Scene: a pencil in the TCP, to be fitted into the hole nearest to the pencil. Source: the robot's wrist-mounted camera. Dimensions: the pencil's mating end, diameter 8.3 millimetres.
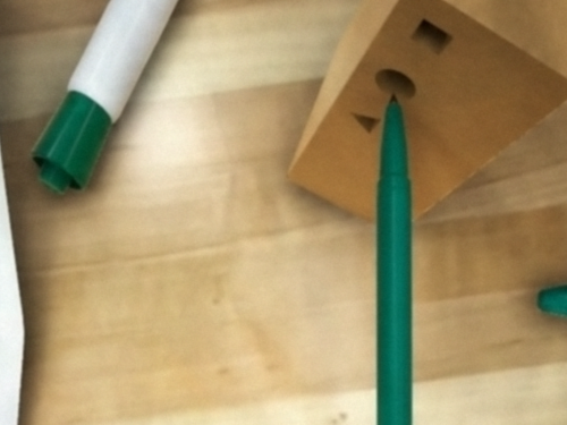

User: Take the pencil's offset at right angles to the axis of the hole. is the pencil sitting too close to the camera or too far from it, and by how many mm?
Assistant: too far from the camera, 3 mm
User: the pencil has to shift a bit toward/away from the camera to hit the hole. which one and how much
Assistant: toward, 3 mm
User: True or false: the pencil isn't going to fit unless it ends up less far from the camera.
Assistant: True
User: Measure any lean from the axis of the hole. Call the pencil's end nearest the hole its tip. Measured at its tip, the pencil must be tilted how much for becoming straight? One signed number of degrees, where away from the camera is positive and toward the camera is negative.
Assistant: -5°
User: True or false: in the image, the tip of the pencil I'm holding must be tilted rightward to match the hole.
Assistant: True
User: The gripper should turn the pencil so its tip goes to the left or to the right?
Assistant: So the tip goes to the right.
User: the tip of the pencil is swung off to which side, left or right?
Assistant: left
